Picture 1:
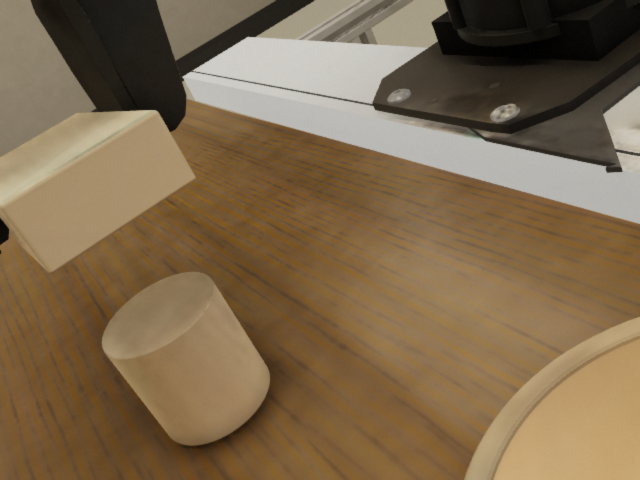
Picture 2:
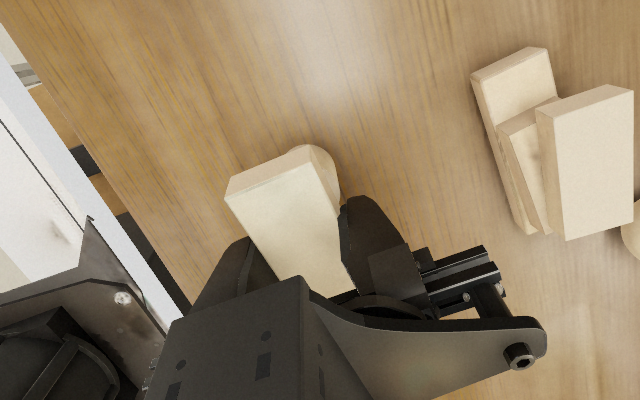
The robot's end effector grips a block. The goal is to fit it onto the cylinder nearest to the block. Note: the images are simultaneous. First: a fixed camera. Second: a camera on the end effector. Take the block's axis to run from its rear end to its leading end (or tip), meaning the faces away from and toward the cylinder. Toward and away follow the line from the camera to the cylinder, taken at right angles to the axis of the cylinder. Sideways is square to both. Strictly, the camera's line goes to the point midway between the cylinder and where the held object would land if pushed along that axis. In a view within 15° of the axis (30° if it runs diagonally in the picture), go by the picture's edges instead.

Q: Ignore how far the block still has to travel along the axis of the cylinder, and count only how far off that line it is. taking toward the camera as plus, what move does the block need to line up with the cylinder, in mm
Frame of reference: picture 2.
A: -2 mm
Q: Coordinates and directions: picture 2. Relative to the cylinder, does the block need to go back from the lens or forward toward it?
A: Back from the lens, 2 mm.
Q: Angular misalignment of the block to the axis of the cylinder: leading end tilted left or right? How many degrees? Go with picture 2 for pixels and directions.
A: 1.0° left
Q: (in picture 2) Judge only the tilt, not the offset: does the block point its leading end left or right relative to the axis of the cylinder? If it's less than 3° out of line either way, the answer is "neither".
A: neither
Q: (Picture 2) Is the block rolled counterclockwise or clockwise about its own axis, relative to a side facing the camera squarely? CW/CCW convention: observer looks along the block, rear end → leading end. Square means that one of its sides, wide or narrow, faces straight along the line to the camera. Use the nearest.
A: Counterclockwise
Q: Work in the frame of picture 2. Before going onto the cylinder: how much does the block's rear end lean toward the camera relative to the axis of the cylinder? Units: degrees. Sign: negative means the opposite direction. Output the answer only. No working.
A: -5.4
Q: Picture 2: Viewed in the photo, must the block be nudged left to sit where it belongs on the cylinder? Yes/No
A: No
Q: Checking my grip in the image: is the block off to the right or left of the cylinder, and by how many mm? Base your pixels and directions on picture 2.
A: Left, 1 mm
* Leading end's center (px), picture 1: [86, 206]
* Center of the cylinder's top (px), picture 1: [156, 312]
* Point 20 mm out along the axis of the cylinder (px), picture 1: [110, 244]
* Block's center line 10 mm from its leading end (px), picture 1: [59, 166]
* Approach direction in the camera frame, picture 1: [0.40, 0.78, 0.47]
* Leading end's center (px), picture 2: [306, 226]
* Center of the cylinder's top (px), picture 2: [308, 195]
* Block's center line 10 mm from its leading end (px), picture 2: [306, 243]
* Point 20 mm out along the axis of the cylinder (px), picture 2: [308, 217]
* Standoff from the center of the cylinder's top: 30 mm
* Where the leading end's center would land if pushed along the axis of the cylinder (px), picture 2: [306, 192]
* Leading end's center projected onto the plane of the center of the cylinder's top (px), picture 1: [160, 314]
